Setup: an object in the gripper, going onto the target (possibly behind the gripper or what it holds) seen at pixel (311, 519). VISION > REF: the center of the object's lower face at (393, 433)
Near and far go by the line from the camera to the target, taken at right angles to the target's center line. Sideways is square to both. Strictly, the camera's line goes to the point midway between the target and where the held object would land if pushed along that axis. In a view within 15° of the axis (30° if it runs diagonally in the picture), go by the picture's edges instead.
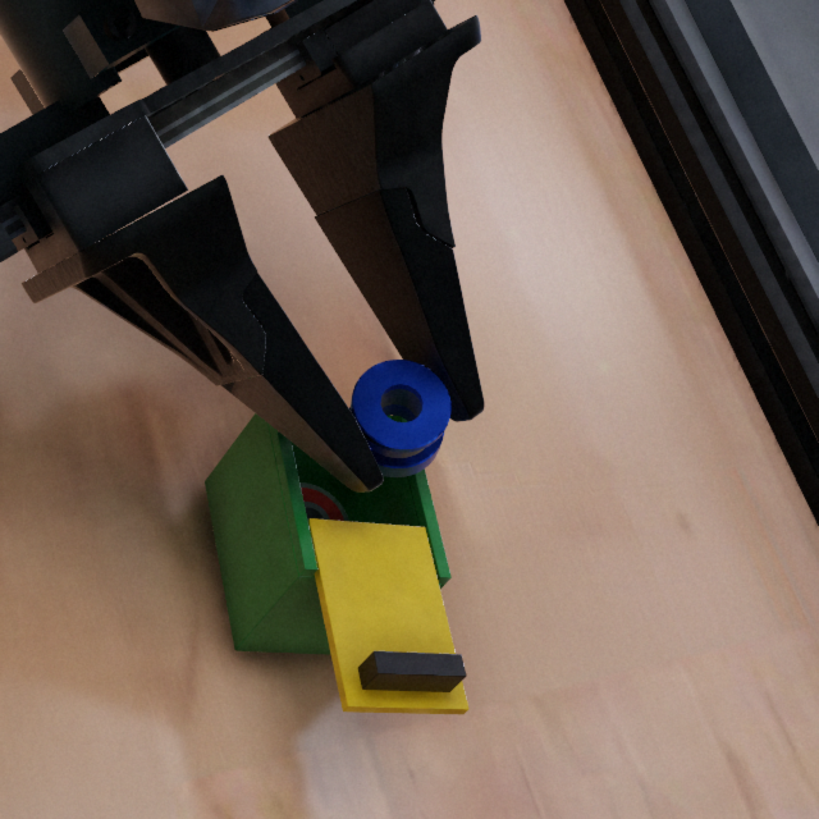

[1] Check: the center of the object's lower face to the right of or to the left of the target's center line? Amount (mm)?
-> Right, 1.5 mm
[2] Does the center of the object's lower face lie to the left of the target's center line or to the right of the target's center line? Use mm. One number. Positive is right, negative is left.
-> 1.5
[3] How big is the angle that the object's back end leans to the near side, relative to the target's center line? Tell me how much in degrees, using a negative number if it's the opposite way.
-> 20
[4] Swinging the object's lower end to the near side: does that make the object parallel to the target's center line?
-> Yes
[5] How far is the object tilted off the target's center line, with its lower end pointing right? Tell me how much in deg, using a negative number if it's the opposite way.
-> 11
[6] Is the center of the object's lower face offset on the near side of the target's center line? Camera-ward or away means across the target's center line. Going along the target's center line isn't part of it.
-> No
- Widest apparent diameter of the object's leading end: 98 px
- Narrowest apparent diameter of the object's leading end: 87 px
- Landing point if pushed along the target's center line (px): (325, 513)
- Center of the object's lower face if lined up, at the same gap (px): (378, 438)
